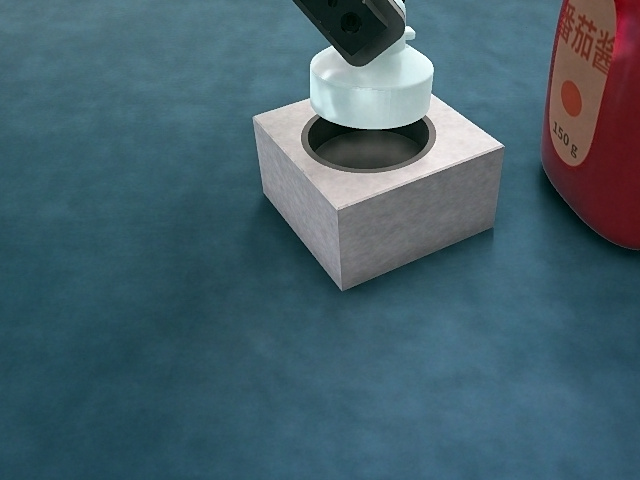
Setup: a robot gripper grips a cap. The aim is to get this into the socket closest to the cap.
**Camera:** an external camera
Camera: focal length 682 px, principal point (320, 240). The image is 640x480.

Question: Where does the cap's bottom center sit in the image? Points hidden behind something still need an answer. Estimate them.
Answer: (369, 103)

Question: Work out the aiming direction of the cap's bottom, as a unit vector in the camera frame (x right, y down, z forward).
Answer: [-0.01, 0.81, 0.58]

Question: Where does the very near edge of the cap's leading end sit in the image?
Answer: (370, 130)

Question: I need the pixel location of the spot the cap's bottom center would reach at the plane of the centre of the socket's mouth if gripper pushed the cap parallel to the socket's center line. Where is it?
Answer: (370, 130)

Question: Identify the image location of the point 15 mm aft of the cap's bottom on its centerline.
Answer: (371, 62)

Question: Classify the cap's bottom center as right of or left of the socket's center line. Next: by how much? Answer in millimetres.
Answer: Right, 0.7 mm

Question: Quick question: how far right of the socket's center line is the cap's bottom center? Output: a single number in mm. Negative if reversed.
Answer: 0.7

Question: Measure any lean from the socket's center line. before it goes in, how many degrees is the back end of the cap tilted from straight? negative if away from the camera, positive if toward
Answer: -5.7°

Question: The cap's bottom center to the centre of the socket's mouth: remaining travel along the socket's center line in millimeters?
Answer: 11.2 mm

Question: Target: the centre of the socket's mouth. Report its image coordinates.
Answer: (368, 133)

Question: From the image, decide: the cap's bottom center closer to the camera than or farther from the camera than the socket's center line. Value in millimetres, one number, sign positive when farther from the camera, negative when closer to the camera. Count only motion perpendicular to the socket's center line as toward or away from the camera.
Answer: 2.2

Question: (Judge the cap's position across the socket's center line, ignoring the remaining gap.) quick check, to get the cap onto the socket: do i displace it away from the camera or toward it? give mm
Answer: toward the camera, 2.2 mm

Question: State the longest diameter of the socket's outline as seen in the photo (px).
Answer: 121 px

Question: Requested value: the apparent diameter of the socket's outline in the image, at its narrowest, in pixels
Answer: 66 px

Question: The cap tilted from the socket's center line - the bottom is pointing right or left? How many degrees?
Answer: Left, 3.8 deg

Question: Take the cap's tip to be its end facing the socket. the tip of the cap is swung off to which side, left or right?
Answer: left

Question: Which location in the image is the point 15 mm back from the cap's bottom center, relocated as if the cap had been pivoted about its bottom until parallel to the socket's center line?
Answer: (368, 64)

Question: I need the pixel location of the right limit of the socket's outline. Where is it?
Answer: (429, 131)

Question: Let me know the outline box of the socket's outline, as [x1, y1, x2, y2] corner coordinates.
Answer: [307, 102, 428, 168]

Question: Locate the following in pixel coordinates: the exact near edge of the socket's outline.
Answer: (368, 169)

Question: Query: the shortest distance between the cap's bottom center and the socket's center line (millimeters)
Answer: 2.3 mm

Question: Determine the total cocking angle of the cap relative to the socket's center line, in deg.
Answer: 6.9 deg
